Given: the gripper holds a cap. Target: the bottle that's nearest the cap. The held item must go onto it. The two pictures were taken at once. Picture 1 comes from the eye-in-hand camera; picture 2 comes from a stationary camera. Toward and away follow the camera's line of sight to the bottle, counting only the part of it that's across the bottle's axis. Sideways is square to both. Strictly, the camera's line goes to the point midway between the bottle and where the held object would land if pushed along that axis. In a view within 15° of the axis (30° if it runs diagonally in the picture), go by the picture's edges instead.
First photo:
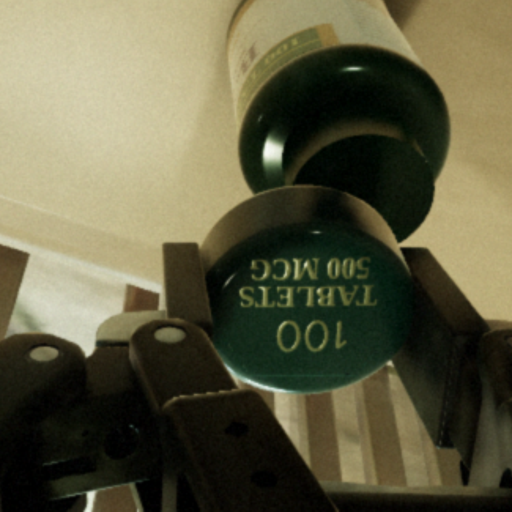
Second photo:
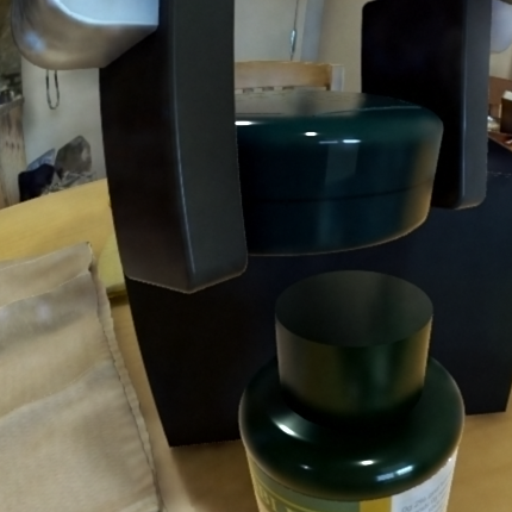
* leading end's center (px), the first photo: [295, 269]
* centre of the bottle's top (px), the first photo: [361, 197]
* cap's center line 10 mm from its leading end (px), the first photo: [302, 301]
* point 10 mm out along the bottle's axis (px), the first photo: [369, 221]
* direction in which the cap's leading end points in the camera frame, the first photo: [0.08, -0.52, 0.85]
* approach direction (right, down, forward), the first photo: [0.09, -0.51, 0.86]
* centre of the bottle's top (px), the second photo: [354, 303]
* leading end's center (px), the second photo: [295, 205]
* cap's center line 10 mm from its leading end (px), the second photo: [298, 140]
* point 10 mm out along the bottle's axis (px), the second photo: [356, 256]
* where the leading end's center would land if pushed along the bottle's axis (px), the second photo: [297, 341]
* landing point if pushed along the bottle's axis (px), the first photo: [283, 206]

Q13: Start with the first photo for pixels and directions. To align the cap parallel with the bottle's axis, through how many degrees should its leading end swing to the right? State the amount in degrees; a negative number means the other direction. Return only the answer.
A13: 0

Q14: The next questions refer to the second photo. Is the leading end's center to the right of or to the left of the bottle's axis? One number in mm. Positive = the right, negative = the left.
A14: -10

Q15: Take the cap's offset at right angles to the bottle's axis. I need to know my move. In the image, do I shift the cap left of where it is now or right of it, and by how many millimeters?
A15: Right of it, 10 mm
